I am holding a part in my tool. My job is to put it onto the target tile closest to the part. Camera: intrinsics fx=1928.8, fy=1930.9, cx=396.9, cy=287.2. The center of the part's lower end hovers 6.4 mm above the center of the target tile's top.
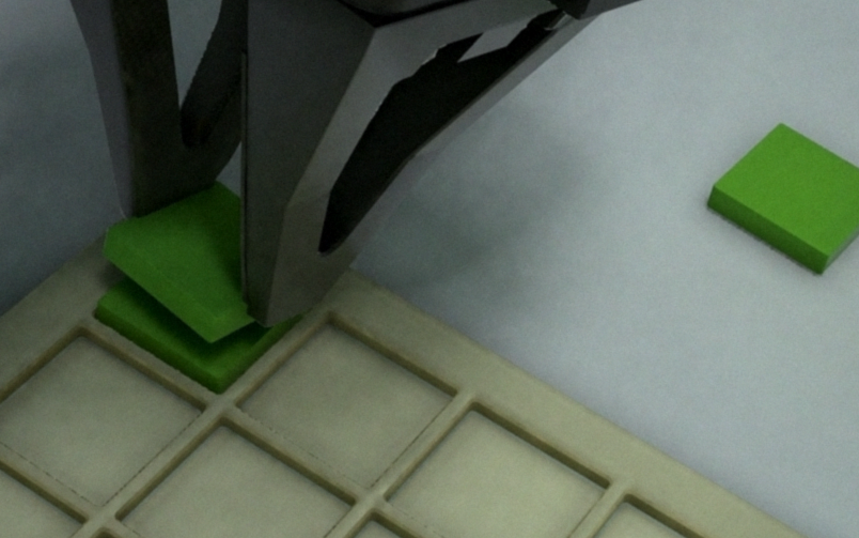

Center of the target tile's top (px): [205, 295]
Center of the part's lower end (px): [210, 271]
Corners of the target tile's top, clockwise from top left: [94, 301], [192, 217], [313, 290], [218, 379]
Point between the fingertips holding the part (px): [217, 261]
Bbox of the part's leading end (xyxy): [100, 204, 318, 344]
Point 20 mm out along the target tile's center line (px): [212, 208]
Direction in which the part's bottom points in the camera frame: [-0.26, 0.75, 0.61]
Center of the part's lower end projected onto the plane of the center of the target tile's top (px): [208, 298]
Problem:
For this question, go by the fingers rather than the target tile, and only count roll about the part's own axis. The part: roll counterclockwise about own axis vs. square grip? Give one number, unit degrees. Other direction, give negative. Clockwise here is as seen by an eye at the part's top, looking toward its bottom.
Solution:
0.9
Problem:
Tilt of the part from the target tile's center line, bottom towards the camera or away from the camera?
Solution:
Towards
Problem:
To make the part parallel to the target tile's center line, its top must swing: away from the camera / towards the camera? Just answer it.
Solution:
Towards
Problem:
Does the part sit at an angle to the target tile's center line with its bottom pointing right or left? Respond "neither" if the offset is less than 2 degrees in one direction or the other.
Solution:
Left
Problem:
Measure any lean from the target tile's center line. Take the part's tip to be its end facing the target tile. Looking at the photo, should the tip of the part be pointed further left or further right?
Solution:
It should be pointed further right.
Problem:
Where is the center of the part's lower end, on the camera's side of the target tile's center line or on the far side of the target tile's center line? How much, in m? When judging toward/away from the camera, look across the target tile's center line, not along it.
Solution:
Camera's side, 0.0005 m
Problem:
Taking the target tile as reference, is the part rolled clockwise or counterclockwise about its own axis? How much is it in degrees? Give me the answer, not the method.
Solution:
Clockwise, 8.1 degrees
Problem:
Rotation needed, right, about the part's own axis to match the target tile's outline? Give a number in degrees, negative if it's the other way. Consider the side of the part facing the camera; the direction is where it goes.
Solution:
8.1
